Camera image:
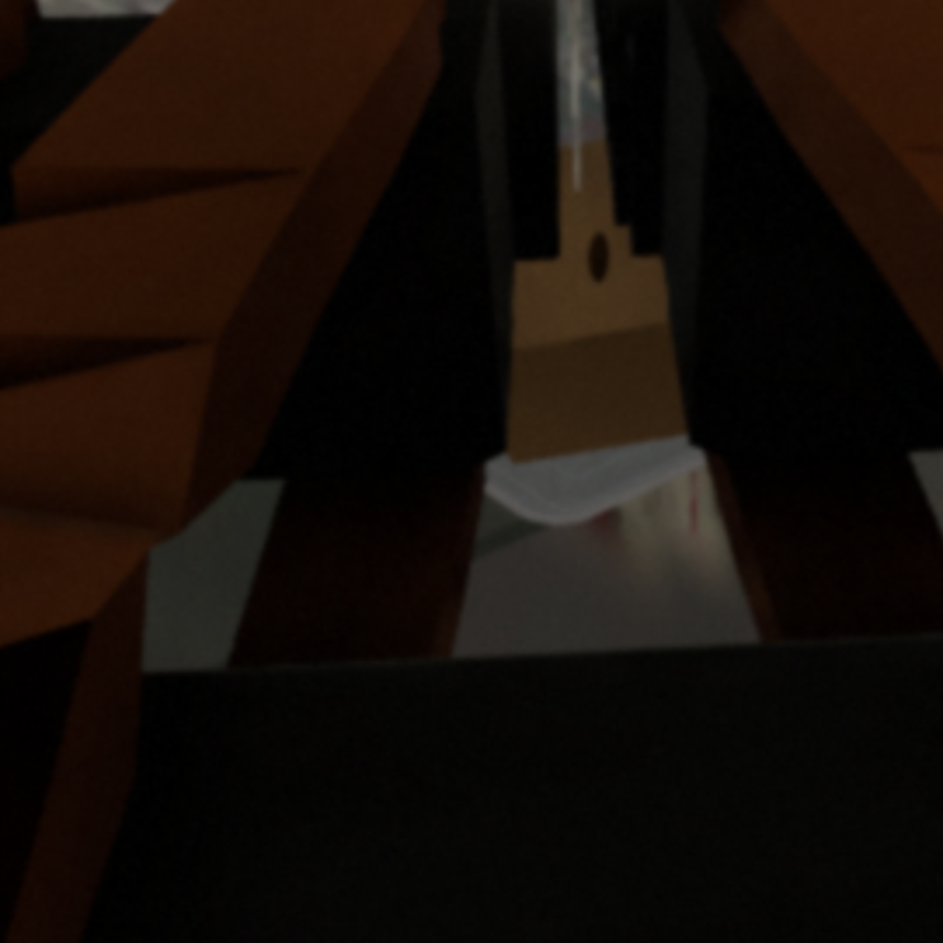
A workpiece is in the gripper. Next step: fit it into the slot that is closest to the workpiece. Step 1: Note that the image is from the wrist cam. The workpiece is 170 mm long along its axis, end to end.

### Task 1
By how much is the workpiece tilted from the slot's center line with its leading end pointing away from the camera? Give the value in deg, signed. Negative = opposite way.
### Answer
-4
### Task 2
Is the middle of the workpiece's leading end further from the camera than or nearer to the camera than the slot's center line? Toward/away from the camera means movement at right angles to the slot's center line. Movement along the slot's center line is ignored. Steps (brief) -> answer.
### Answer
Leading end at (577,192), slot at (598,256)
Gap along the axis ≈ 15.2 mm
Pushed straight in, it lands at (597,244)
Its miss has a component of 11.7 px further from the camera
Scale that way ≈ 5.07 px/mm
Offset = 11.7 / 5.07 = 2.3 mm
Final answer: further
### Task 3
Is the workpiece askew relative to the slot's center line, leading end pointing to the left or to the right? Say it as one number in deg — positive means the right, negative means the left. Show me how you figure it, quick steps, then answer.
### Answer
Leading end at (577,192)
30 mm back along its center line: (573,40)
If it were straight, that would be at (527,64)
The difference has a component of 52.2 px to the right
At about 7.32 px/mm, that's 52.2 / 7.32 = 7.1 mm
Its tail end leans asin(7.1 / 30) = 14° that way, so its leading end points to the left
Final answer: -14
